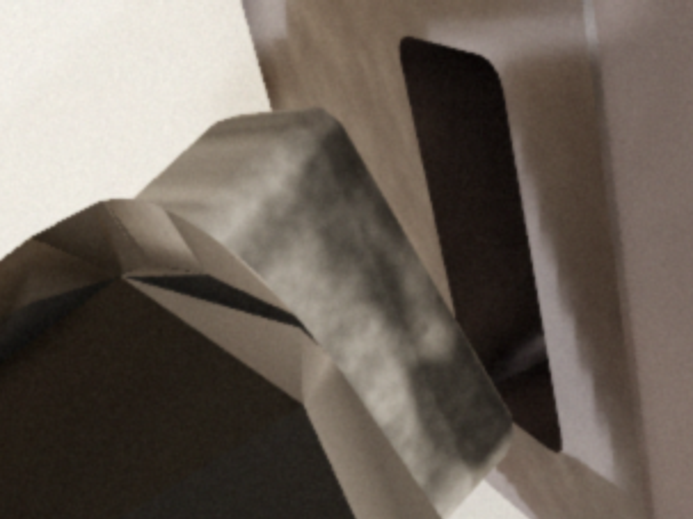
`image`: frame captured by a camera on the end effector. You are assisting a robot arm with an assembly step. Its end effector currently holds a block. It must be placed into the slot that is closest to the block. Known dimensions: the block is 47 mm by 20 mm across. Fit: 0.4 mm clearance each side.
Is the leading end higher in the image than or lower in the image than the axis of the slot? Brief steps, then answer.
Leading end at [383, 272], slot at [482, 252]
Gap along the axis ≈ 11.5 mm
Pushed straight in, it lands at [473, 231]
Its miss has a component of 23.2 px toward the top of the picture
Scale that way ≈ 8.93 px/mm
Offset = 23.2 / 8.93 = 2.6 mm
Answer: higher
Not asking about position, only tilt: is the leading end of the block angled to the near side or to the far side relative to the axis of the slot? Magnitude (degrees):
9° to the far side
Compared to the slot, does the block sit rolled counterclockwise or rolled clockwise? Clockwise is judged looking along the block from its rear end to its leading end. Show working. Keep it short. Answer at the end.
Across its leading end, its midline runs from [280, 102] to [470, 417]
Matched to the slot, that would run from [295, 102] to [455, 412]
So it's rolled about 7° counterclockwise
Answer: counterclockwise
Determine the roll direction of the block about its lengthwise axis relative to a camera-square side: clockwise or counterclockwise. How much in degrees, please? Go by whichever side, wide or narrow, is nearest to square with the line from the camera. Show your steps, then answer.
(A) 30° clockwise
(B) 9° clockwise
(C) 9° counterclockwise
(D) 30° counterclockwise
Across its leading end, its midline runs from [280, 102] to [470, 417]
Square to the camera, that would run from [237, 132] to [531, 415]
So it's rolled about 30° clockwise
Answer: A
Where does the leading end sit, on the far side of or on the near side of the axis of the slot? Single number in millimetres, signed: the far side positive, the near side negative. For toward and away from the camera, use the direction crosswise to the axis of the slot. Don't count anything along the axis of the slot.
-0.3
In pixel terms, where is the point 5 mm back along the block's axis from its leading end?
[353, 302]
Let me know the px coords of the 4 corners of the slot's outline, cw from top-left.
[394, 32], [498, 59], [565, 461], [471, 390]
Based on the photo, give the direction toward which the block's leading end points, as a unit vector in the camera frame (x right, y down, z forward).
[0.69, -0.69, 0.22]
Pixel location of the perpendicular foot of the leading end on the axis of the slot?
[392, 294]
